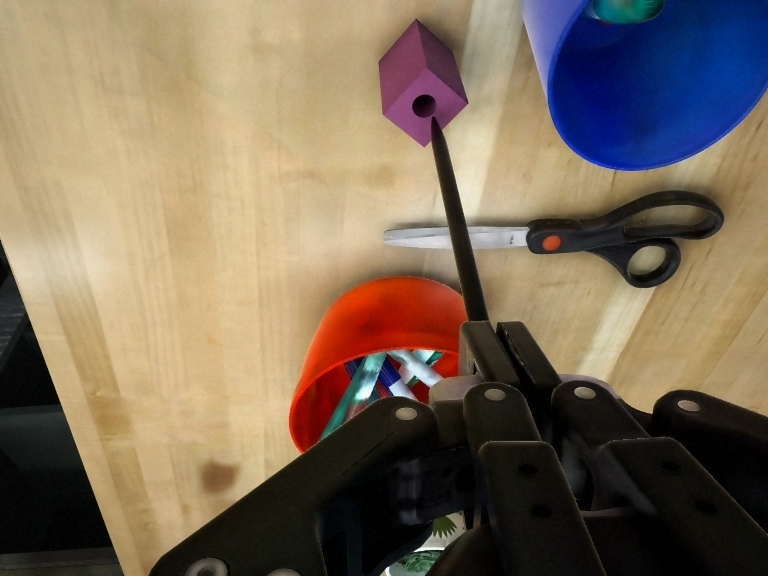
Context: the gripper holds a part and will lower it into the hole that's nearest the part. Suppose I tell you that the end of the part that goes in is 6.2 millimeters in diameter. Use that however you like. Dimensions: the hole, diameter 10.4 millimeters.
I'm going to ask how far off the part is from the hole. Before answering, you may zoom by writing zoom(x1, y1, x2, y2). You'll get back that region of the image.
zoom(370, 80, 470, 180)
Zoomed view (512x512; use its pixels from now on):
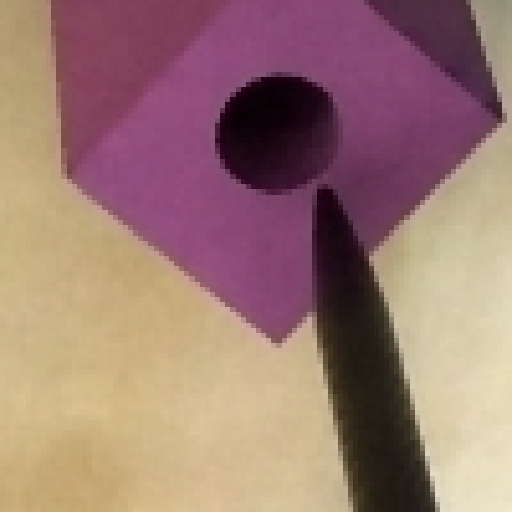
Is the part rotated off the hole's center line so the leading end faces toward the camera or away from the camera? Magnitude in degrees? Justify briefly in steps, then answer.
Leading end at [324, 195]
30 mm back along its center line: [366, 384]
If it were straight, that would be at [362, 376]
The difference has a component of 9.3 px away from the camera
At about 11.41 px/mm, that's 9.3 / 11.41 = 0.8 mm
Its rear end leans asin(0.8 / 30) = 2° that way, so its leading end points toward the camera
Final answer: 2° toward
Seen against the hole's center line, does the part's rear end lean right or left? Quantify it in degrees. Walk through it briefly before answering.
Leading end at [324, 195]
30 mm back along its center line: [366, 384]
If it were straight, that would be at [362, 376]
The difference has a component of 2.1 px right
At about 13.13 px/mm, that's 2.1 / 13.13 = 0.2 mm
Its rear end leans asin(0.2 / 30) = 0° that way
Final answer: 0°
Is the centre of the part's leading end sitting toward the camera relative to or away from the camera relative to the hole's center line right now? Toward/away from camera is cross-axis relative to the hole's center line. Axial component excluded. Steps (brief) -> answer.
Leading end at [324, 195], hole at [278, 134]
Gap along the axis ≈ 0.5 mm
Pushed straight in, it lands at [324, 192]
Its miss has a component of 67.0 px away from the camera
Scale that way ≈ 11.08 px/mm
Offset = 67.0 / 11.08 = 6.0 mm
Final answer: away
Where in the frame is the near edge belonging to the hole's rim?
[266, 75]
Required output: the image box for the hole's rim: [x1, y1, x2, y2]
[216, 74, 340, 192]
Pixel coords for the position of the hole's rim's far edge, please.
[290, 191]
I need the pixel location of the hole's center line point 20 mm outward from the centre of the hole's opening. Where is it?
[300, 249]
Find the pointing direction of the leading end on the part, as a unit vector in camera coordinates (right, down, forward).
[-0.05, -0.68, 0.73]
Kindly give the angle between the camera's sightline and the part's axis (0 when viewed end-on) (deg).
29
